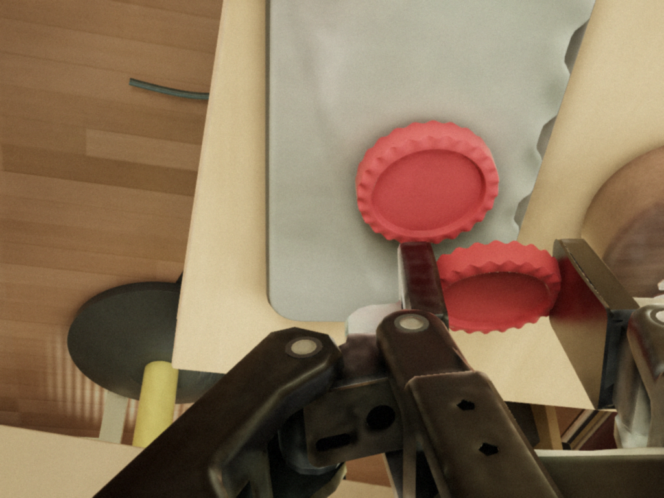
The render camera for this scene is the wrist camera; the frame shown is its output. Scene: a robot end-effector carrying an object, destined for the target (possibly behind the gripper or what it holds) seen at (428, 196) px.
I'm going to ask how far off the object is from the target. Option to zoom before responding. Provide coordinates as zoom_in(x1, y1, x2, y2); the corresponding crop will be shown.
zoom_in(230, 60, 630, 460)
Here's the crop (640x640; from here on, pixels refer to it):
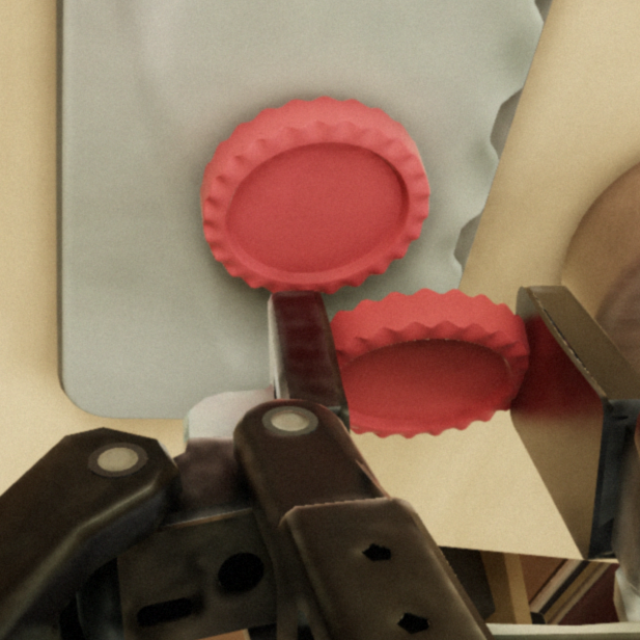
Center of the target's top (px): (316, 217)
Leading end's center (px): (413, 349)
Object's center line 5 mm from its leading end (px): (417, 379)
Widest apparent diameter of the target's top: 230 px
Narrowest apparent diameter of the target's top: 169 px
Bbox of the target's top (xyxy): [202, 124, 430, 298]
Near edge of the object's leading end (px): (398, 289)
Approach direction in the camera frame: [-0.05, -0.71, 0.71]
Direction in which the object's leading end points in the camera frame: [0.00, -0.83, 0.56]
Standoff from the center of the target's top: 10.5 mm
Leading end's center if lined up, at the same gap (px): (328, 268)
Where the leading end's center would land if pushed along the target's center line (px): (399, 298)

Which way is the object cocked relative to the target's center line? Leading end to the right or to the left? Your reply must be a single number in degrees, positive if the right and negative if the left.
6

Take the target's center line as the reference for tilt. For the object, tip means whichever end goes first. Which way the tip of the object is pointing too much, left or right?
It points too much to the right.

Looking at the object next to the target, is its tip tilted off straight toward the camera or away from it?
Its tip is tilted off toward the camera.

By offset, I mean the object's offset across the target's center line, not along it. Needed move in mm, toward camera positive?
20.0 mm

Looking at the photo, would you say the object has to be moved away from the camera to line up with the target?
No
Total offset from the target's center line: 21.8 mm
